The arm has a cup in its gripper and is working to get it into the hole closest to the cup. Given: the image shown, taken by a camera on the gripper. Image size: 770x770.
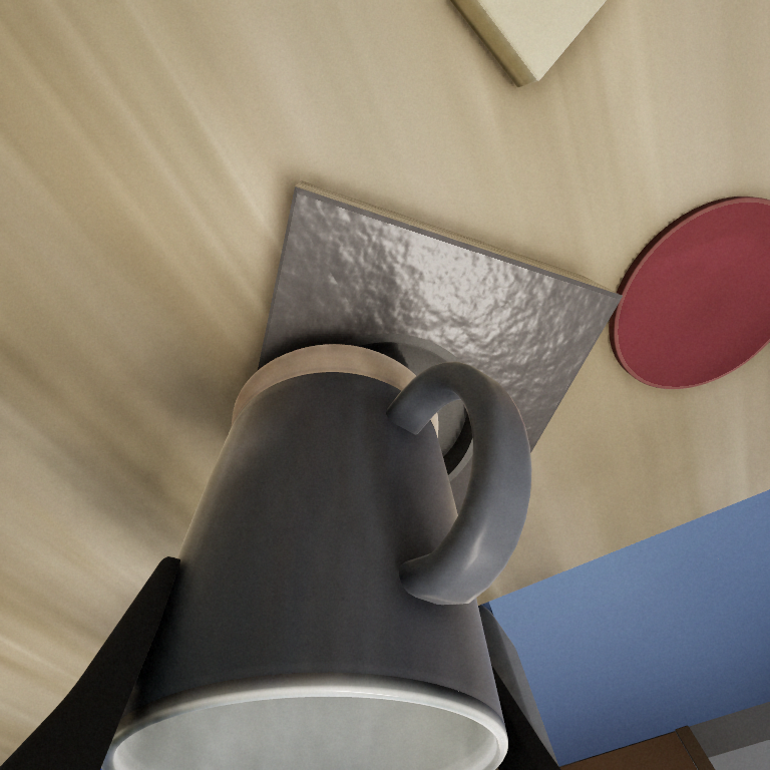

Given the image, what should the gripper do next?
Tilt the cup's rear end 4 deg right and 7 deg towards the camera, pivoting on its leading end. Move the cup 18.5 mm right and 8.6 mm away from the camera. Then slide it straight in.
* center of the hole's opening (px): [382, 432]
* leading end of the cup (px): [337, 428]
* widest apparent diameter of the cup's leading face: 198 px
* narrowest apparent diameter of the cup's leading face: 151 px
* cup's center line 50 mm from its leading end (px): [329, 536]
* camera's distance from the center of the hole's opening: 18.4 cm
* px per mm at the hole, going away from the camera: 1.9
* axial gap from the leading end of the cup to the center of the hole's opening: 6.6 mm
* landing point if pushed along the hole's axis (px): [337, 419]
